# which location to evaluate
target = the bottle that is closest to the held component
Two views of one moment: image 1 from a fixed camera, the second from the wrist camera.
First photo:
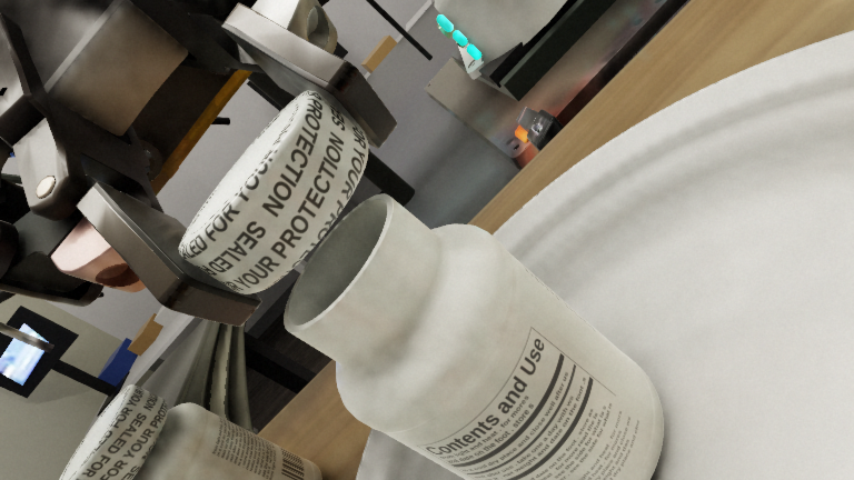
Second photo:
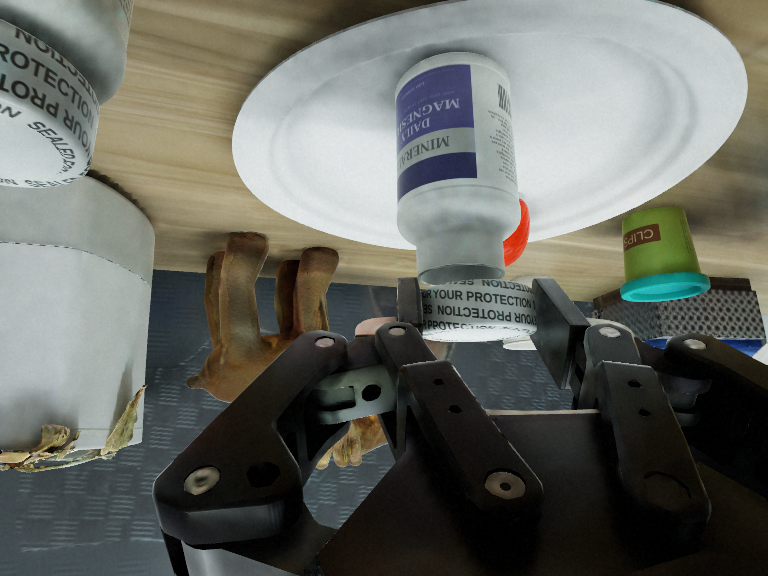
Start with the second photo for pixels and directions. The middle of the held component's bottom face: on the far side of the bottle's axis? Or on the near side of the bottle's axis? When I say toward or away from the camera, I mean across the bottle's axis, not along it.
near side

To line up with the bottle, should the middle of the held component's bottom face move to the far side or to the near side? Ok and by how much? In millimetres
far side, 7.5 mm

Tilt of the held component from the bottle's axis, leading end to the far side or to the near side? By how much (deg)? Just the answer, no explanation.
near side, 2°

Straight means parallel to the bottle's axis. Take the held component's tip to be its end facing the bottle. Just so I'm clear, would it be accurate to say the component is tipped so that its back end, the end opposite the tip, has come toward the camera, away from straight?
No
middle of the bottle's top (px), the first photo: (335, 259)
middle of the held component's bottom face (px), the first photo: (307, 215)
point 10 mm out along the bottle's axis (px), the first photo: (293, 228)
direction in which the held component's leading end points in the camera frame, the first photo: [0.69, 0.58, 0.43]
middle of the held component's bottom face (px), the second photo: (474, 291)
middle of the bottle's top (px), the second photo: (460, 276)
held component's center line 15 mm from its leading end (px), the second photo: (476, 334)
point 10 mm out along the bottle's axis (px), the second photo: (461, 303)
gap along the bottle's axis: 7.7 mm
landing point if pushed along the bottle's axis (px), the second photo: (473, 270)
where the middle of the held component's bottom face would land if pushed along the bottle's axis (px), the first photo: (337, 237)
